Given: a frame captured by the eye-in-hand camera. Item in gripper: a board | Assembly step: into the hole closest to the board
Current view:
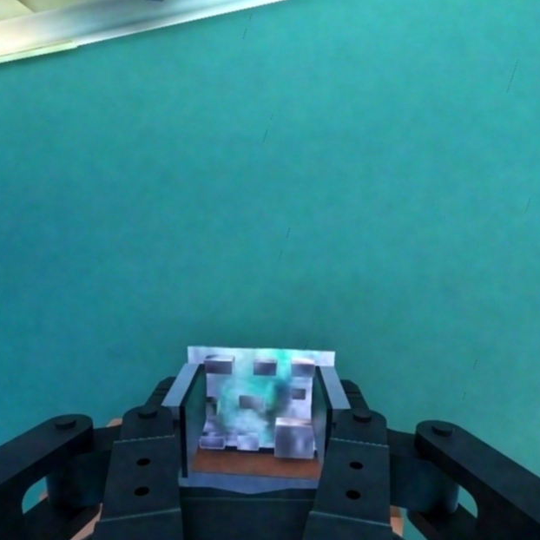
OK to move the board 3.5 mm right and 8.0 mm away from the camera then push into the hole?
Yes. It's already straight, so go ahead.
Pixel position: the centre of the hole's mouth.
(268, 445)
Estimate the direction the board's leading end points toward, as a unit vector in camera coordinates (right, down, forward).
[-0.02, 0.97, 0.24]
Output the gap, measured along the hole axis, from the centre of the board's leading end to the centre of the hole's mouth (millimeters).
1.8 mm
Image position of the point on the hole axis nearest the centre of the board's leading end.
(268, 441)
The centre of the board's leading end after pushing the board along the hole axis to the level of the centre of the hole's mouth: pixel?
(258, 455)
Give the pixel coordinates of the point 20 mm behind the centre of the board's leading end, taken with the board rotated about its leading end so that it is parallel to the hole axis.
(260, 400)
